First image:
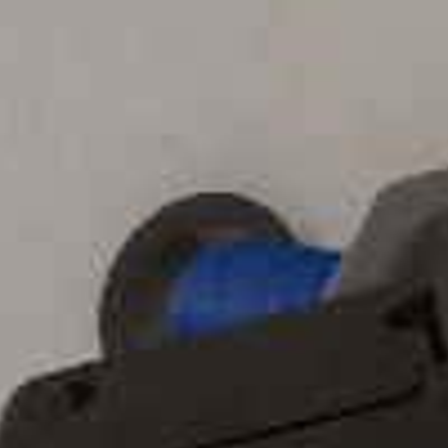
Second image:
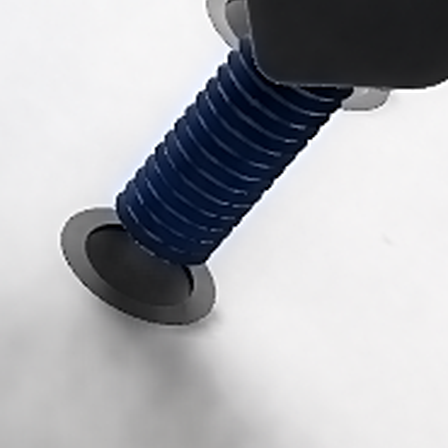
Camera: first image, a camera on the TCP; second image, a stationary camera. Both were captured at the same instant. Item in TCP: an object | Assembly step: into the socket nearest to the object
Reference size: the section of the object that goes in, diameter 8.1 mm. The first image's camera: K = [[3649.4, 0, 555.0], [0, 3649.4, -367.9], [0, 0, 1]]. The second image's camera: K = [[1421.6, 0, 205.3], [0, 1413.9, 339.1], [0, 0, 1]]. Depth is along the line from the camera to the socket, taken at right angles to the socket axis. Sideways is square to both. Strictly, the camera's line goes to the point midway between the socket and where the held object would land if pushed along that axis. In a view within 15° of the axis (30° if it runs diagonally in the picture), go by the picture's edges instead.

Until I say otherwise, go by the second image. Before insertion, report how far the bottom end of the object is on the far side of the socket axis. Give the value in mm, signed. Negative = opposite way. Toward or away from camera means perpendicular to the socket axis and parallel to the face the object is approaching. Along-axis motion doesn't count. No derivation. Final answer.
+0.4
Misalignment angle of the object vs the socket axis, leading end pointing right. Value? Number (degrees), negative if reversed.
-9
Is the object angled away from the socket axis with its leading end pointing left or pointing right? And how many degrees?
9 degrees left
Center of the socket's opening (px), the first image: x=205, y=308
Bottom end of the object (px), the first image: x=231, y=314
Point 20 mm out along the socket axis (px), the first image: x=386, y=392
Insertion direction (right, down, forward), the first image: [-0.53, -0.05, 0.85]
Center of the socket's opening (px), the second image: x=140, y=264
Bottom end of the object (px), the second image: x=161, y=229
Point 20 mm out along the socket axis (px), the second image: x=262, y=48
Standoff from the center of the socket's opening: 3.4 mm
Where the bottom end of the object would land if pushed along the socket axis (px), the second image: x=142, y=262
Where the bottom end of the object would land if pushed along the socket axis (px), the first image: x=203, y=301
